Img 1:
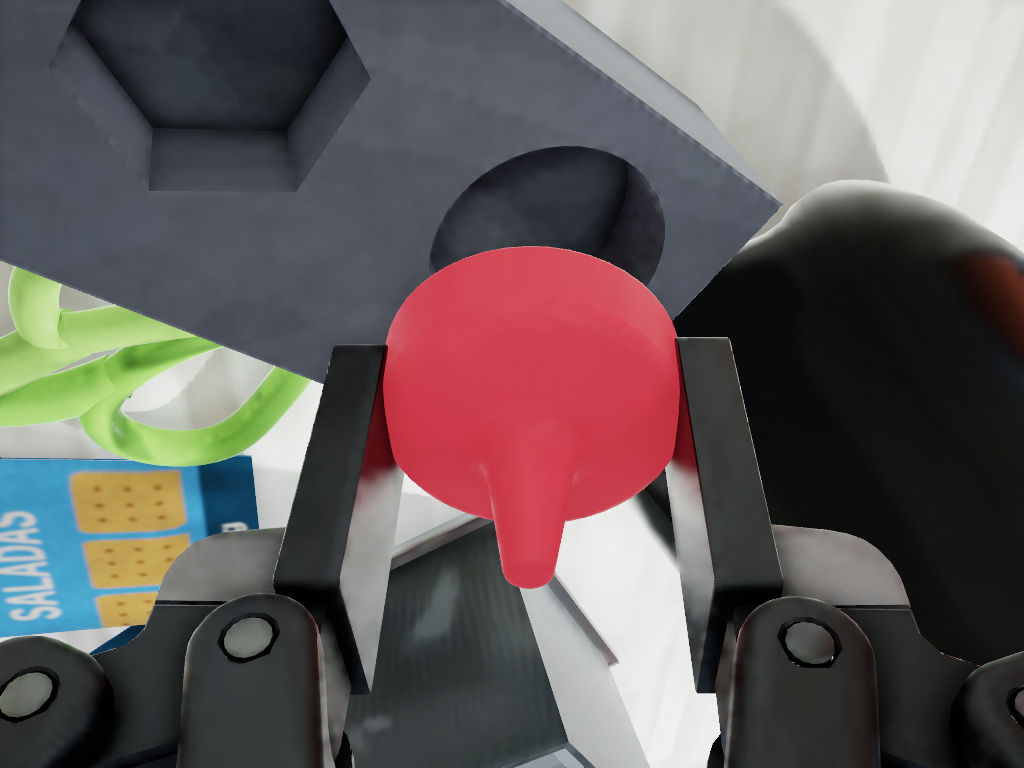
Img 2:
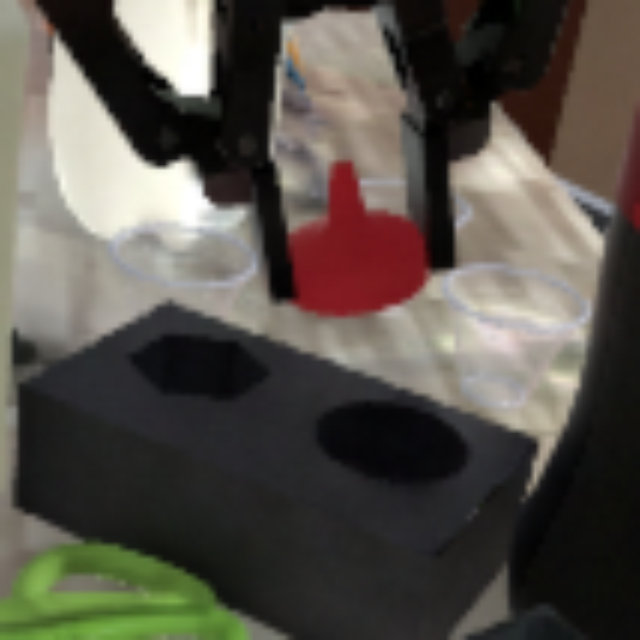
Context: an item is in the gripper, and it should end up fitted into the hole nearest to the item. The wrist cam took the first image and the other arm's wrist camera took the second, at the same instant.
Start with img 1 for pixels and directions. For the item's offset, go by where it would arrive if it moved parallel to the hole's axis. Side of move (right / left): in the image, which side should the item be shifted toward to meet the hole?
Right
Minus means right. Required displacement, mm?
-9 mm
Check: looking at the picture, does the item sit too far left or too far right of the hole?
Too far left
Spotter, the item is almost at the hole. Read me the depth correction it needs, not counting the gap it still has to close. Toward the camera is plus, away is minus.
-17 mm
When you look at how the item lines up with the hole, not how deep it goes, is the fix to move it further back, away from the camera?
Yes
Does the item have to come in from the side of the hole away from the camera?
No
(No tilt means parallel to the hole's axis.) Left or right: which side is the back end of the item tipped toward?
Left
